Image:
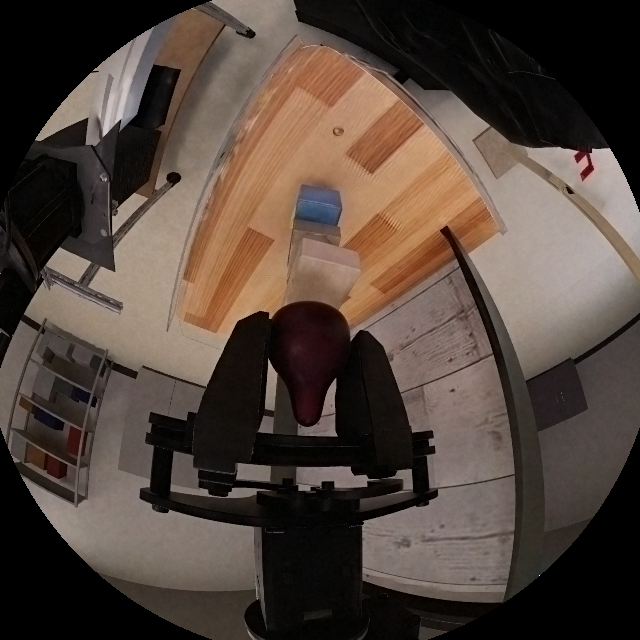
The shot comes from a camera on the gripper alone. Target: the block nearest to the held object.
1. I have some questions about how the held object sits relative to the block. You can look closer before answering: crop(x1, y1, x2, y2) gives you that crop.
crop(70, 150, 460, 540)
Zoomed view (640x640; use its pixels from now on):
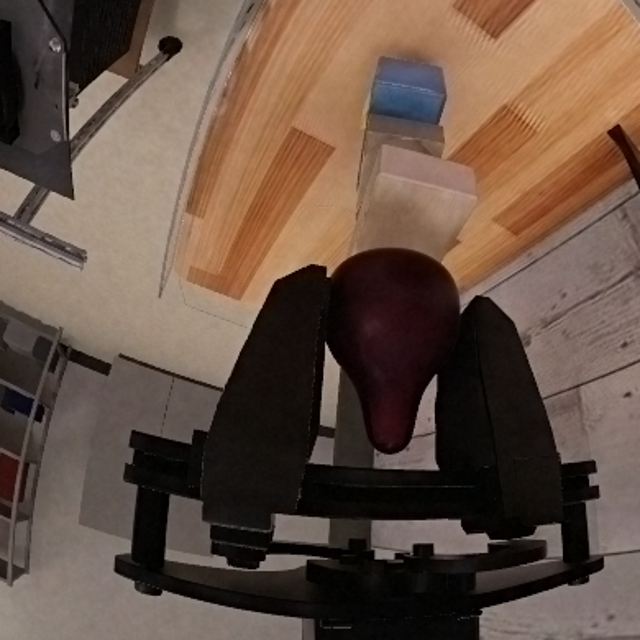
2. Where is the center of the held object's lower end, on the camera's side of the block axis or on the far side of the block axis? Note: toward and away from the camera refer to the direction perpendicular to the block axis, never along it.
Camera's side
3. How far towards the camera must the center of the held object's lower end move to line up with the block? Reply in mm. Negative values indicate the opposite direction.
-17.6
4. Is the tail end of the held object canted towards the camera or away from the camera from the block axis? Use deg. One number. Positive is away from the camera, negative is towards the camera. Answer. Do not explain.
1
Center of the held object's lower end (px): (392, 275)
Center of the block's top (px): (398, 257)
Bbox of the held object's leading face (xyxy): [339, 241, 444, 302]
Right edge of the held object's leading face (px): (444, 276)
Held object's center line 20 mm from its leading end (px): (390, 349)
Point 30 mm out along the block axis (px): (395, 343)
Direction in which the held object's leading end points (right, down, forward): [-0.01, -0.83, 0.56]
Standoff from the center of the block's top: 19.5 mm
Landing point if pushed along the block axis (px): (394, 218)
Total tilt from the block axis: 1 degree
